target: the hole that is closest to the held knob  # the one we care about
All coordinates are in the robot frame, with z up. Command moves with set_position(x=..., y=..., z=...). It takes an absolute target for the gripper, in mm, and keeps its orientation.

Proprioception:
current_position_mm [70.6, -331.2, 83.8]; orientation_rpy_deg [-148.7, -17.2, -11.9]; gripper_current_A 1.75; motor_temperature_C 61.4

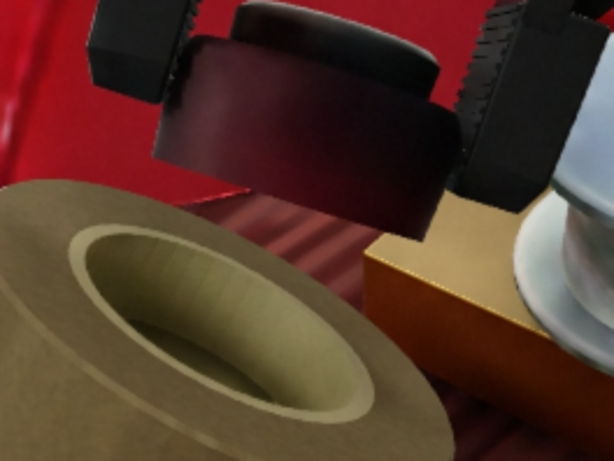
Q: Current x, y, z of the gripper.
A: [70.6, -331.2, 83.8]
